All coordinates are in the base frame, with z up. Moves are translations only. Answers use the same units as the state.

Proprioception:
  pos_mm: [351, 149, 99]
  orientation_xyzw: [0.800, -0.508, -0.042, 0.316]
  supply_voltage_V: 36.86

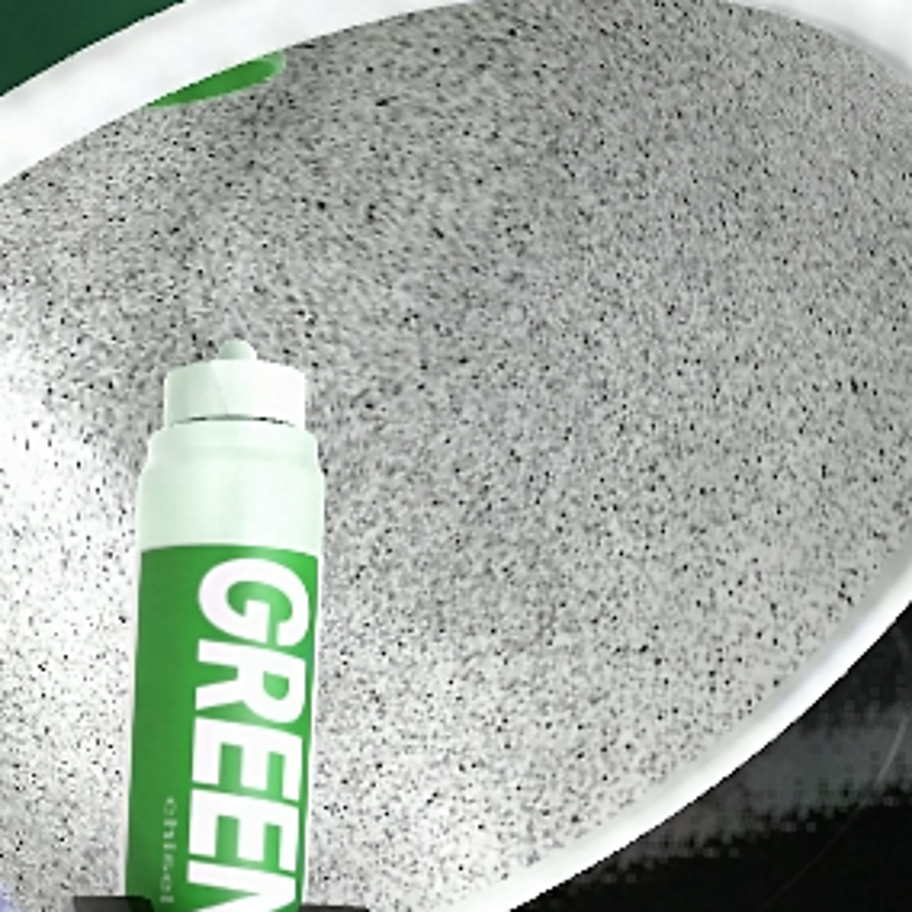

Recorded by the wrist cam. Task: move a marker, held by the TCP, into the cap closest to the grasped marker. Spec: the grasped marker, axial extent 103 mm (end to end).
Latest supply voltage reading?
36.86 V
